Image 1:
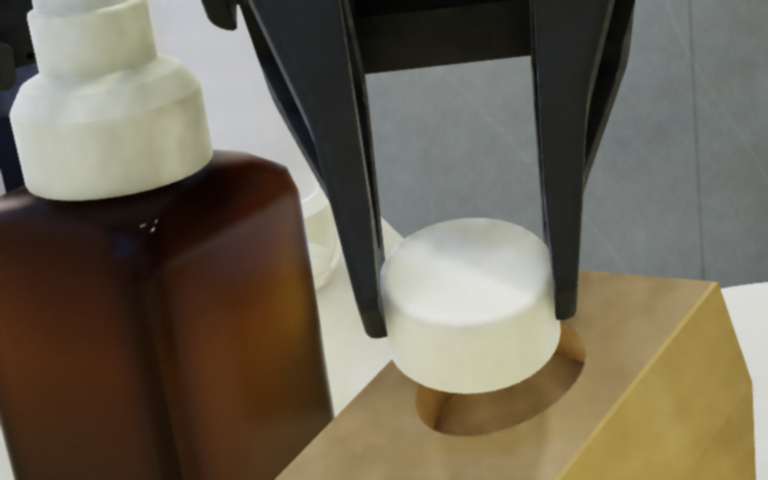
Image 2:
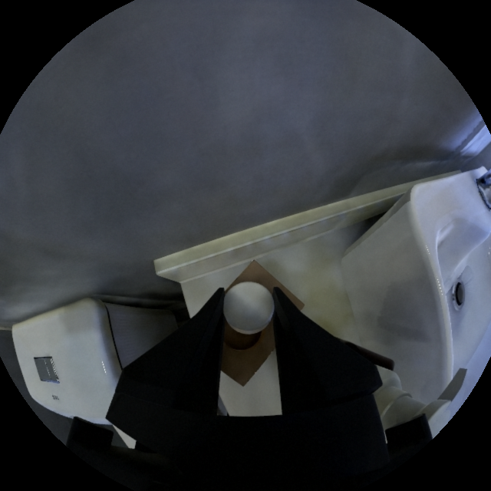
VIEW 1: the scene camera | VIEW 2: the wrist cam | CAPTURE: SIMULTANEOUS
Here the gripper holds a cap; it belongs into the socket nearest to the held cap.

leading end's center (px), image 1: (473, 333)
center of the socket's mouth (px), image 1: (499, 375)
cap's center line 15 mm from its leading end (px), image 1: (466, 267)
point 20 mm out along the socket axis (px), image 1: (461, 290)
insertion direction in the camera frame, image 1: [0.38, 0.82, 0.43]
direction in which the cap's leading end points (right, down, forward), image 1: [0.12, 0.79, 0.60]
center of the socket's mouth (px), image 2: (243, 328)
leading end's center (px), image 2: (248, 311)
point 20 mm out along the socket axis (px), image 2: (251, 328)
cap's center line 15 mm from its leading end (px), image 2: (248, 304)
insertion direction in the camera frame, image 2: [-0.25, 0.42, 0.87]
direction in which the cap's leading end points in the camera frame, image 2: [0.02, 0.57, 0.82]
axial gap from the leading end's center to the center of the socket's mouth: 17.5 mm
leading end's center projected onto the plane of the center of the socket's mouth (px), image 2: (242, 313)
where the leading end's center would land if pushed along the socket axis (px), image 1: (507, 409)
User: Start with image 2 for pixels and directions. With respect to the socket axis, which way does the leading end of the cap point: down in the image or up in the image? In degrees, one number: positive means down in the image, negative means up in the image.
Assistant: 9
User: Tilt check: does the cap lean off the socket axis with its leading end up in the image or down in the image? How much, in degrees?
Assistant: down, 9 degrees
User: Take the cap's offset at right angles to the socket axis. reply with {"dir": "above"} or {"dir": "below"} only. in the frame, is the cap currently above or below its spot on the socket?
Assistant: {"dir": "above"}
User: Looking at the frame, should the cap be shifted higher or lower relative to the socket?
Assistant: Lower
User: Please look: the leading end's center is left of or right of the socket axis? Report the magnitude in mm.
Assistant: left, 0.9 mm
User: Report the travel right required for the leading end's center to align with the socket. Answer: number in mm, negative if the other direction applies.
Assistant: 0.9
